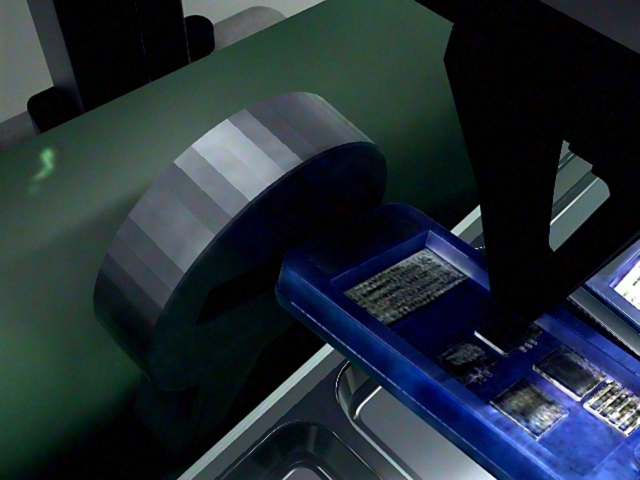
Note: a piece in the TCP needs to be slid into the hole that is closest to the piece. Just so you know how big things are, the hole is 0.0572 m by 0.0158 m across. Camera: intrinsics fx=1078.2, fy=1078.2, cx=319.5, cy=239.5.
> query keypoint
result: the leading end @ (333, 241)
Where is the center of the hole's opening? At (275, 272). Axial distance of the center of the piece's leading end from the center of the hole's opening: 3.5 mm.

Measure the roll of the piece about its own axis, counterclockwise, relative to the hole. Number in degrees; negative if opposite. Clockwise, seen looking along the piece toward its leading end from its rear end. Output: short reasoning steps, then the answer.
Across its leading end, its midline runs from (329, 259) to (338, 223)
Matched to the hole, that would run from (328, 259) to (338, 223)
So it's rolled about 1° counterclockwise
So: 1
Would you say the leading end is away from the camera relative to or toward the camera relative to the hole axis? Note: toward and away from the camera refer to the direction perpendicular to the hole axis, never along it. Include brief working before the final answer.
Leading end at (333, 241), hole at (275, 272)
Gap along the axis ≈ 3.5 mm
Pushed straight in, it lands at (325, 233)
Its miss has a component of 10.1 px away from the camera
Scale that way ≈ 1.23 px/mm
Offset = 10.1 / 1.23 = 8.2 mm
So: Away
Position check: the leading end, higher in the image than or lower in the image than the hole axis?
Higher
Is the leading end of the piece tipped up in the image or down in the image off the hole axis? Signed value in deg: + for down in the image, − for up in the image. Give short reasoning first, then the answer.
Leading end at (333, 241)
50 mm back along its center line: (469, 342)
If it were straight, that would be at (462, 360)
The difference has a component of 17.5 px up in the image
At about 3.76 px/mm, that's 17.5 / 3.76 = 4.7 mm
Its rear end leans asin(4.7 / 50) = 5° that way, so its leading end points down in the image
So: 5
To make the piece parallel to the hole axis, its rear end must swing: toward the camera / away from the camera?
Away
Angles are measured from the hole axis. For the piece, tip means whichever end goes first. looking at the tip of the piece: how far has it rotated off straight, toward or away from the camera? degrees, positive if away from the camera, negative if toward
+8°
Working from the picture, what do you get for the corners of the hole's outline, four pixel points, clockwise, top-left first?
(209, 290), (349, 219), (331, 256), (193, 330)
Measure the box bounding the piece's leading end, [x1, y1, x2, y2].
[270, 198, 392, 288]
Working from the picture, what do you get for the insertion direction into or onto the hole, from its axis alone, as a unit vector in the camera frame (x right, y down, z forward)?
[-0.69, -0.64, 0.34]
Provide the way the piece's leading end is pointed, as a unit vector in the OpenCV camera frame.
[-0.71, -0.53, 0.47]
